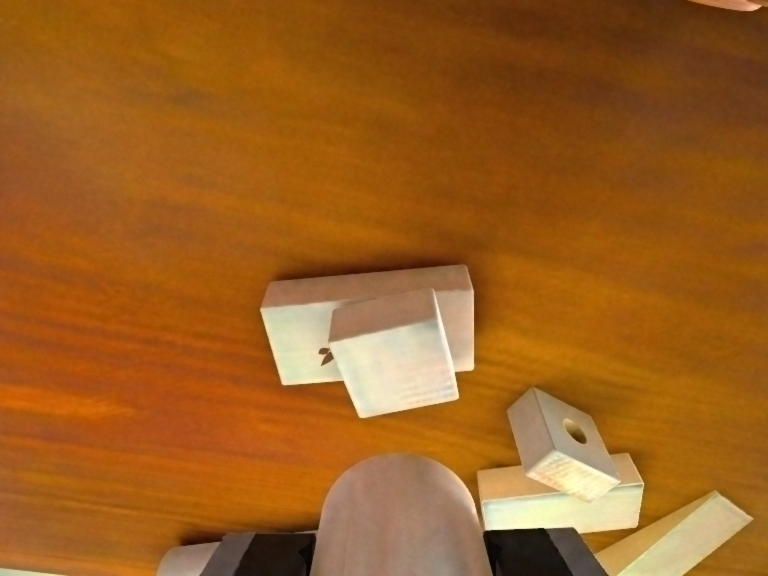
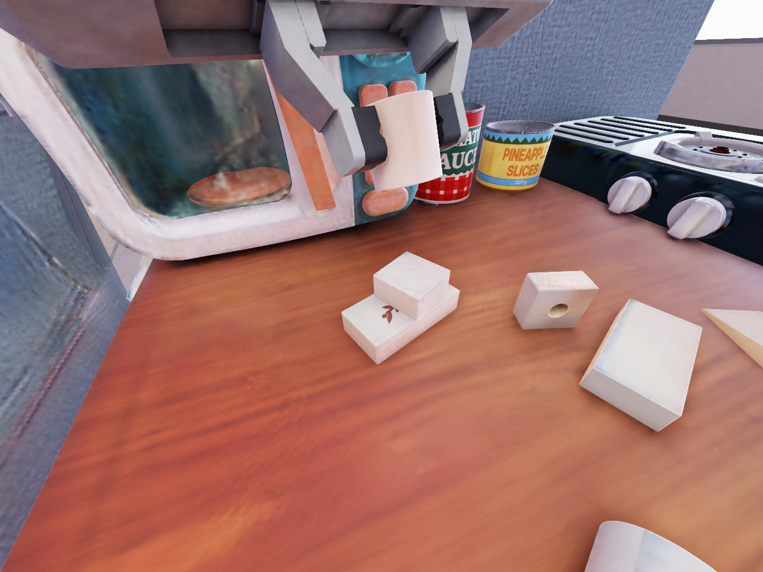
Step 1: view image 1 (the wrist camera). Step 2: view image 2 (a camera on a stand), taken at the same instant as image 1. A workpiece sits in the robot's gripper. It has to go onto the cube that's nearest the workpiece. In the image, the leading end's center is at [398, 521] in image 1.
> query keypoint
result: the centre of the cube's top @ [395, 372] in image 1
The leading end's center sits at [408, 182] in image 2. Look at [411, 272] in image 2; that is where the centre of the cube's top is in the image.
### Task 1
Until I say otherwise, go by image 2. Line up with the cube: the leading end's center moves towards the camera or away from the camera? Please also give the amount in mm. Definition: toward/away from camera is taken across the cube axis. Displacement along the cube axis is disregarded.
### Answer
3 mm towards
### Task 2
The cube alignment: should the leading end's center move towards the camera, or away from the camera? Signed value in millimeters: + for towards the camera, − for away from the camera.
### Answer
+3
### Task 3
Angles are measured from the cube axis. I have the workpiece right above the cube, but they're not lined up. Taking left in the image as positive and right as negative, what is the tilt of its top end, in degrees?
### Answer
12.5°
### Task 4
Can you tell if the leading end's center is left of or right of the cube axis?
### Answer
left
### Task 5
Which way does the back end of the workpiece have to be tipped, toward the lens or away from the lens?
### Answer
Toward the lens
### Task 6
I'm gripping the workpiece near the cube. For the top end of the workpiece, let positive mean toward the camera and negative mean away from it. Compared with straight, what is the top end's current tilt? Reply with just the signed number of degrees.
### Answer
-14.7
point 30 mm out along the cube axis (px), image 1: [399, 466]
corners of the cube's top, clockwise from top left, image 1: [325, 342], [438, 317], [460, 400], [359, 420]
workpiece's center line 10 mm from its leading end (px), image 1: [400, 562]
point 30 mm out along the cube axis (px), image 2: [414, 220]
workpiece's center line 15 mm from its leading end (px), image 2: [401, 144]
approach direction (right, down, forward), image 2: [0.03, 0.76, 0.65]
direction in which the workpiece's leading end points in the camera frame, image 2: [0.22, 0.89, 0.40]
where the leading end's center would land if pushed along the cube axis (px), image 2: [405, 268]
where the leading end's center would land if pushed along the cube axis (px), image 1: [393, 359]
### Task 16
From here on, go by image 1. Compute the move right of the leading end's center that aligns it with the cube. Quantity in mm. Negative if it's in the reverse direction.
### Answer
0
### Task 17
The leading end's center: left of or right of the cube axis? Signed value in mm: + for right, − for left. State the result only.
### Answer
0
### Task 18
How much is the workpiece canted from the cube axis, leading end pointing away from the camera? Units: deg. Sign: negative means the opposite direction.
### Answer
+19.2
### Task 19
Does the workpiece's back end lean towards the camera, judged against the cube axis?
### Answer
yes
